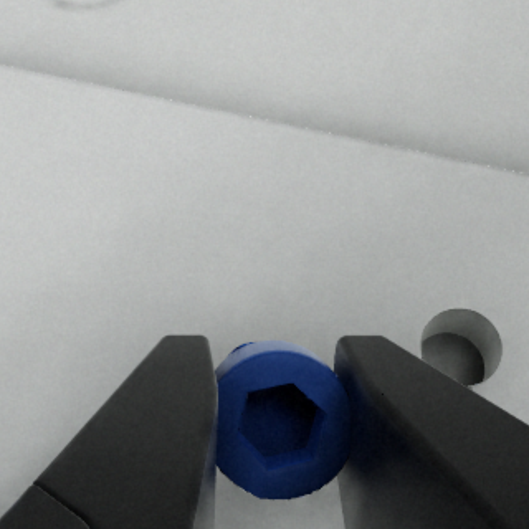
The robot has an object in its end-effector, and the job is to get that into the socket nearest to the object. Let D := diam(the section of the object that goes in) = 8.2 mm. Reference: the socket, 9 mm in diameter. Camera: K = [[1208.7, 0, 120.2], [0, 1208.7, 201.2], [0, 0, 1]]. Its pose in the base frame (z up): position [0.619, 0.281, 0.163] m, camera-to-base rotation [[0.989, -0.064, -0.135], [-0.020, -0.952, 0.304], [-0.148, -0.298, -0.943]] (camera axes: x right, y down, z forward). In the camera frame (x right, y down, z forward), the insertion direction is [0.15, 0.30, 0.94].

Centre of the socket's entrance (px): (461, 347)
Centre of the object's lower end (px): (256, 378)
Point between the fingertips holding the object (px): (255, 389)
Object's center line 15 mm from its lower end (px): (267, 400)
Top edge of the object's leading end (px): (256, 340)
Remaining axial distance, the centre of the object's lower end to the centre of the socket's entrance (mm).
Hard to tell from nearly end-on: about 8 to 24 mm. A side view would help.
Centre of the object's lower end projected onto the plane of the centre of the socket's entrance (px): (261, 394)
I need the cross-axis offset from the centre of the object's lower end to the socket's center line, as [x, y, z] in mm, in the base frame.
[23.3, 4.5, 0.0]
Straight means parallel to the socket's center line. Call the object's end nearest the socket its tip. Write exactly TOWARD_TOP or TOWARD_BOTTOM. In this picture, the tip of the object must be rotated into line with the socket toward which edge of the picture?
TOWARD_BOTTOM
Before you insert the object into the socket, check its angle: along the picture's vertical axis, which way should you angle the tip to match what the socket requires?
Down
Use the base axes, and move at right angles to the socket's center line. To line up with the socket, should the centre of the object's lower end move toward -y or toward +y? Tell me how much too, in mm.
4.5 mm +y
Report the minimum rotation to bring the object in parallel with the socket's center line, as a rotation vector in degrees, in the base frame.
[-17, -5, 0]
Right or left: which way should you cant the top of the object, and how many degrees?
Left, 6 degrees
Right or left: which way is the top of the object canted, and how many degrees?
Right, 6 degrees
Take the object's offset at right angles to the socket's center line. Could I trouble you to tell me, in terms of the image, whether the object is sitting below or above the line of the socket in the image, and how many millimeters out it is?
Below, 5.0 mm
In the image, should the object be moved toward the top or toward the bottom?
Top
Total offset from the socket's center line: 23.7 mm
